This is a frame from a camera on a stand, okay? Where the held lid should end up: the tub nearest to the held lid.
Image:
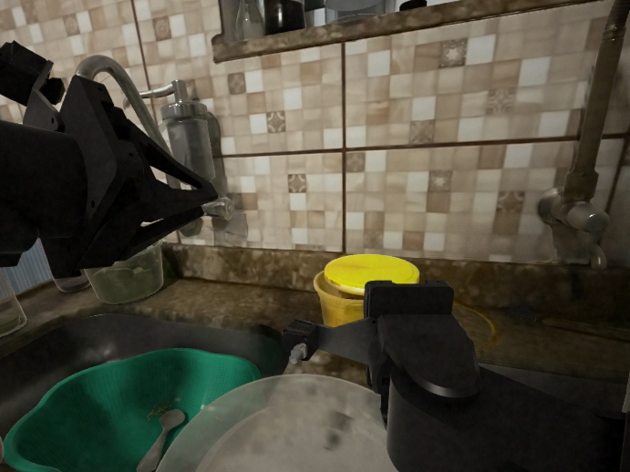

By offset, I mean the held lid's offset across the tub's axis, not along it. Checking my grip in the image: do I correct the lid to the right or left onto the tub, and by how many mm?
Left, 15.9 mm
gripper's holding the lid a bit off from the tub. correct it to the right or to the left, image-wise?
to the left
